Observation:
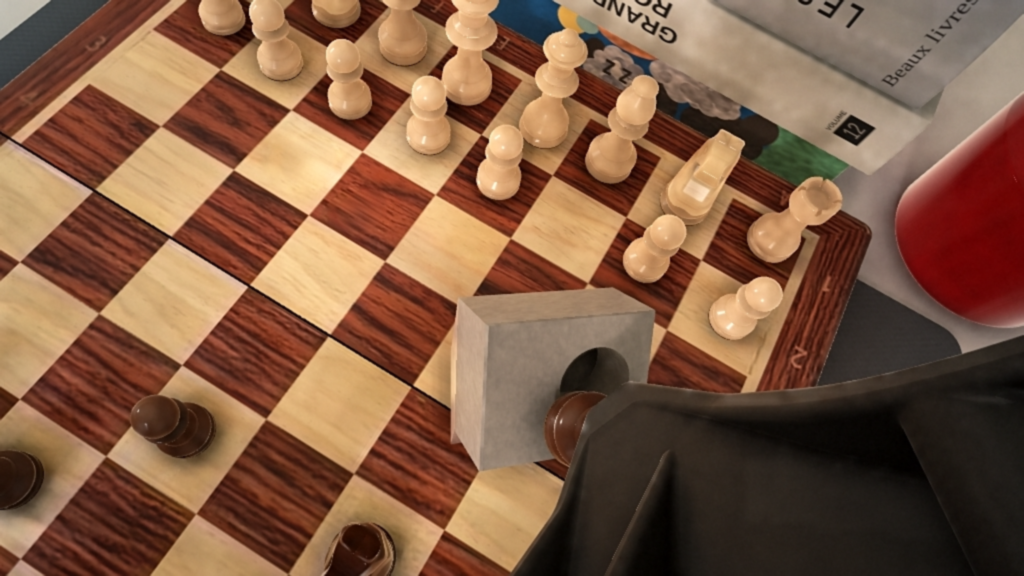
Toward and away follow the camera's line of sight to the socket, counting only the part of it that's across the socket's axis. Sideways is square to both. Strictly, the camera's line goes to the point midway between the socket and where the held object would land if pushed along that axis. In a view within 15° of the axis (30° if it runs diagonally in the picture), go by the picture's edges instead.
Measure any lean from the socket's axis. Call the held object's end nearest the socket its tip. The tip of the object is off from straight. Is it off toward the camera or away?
away

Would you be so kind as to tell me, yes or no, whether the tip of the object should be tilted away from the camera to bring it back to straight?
No

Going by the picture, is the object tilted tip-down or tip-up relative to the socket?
tip-down

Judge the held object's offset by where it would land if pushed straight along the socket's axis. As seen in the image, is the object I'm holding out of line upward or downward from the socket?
downward

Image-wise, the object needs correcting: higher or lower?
Higher

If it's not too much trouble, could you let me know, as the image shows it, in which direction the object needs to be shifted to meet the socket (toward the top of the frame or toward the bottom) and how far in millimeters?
Toward the top of the frame, 10 mm
